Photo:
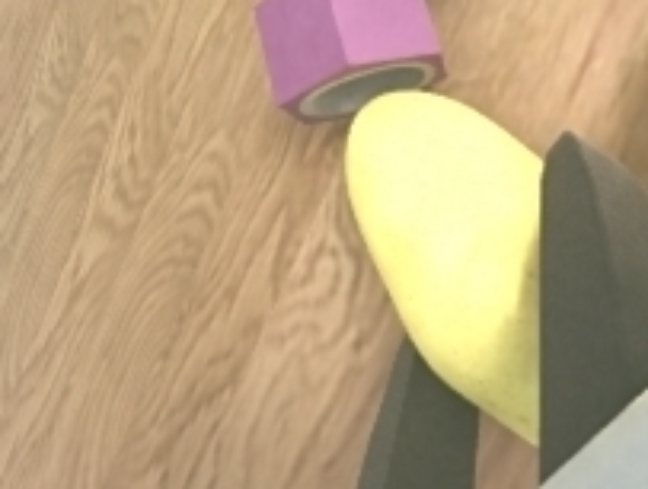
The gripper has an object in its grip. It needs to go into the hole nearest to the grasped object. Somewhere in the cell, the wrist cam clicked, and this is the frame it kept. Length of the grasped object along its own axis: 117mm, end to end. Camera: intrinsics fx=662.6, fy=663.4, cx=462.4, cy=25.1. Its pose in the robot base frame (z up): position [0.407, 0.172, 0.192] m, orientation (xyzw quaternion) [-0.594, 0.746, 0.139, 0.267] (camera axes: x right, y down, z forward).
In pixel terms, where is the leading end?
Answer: (369, 106)
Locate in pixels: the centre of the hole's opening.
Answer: (368, 91)
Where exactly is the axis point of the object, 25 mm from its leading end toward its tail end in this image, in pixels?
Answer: (420, 166)
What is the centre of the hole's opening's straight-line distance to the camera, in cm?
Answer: 21.2 cm
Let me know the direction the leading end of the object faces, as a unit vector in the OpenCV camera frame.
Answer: [-0.65, -0.65, 0.39]
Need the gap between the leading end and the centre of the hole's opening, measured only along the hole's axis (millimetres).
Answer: 6 mm
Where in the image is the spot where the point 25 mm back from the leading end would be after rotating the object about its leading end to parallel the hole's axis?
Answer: (391, 186)
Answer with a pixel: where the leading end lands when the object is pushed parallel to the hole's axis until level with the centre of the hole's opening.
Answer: (364, 88)
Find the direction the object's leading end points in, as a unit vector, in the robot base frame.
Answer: [0.82, 0.56, 0.12]
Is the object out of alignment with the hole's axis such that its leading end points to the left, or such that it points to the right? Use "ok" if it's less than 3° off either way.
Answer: left
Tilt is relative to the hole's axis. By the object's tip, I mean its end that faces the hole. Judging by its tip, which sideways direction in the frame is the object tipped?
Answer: Left
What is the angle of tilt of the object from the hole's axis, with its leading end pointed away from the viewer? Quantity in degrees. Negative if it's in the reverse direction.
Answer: 9.6
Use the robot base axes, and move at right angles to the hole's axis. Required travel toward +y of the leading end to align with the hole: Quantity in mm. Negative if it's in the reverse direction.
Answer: 1
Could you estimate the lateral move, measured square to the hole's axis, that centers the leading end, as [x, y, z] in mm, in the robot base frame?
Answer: [-0.3, 1.5, -3.7]
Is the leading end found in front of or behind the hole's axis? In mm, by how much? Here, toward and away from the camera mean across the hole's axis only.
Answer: Unclear from this view: somewhere between 7 mm in front and 8 mm behind. A closer look or another angle would help.
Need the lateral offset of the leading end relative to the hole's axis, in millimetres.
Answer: 4 mm
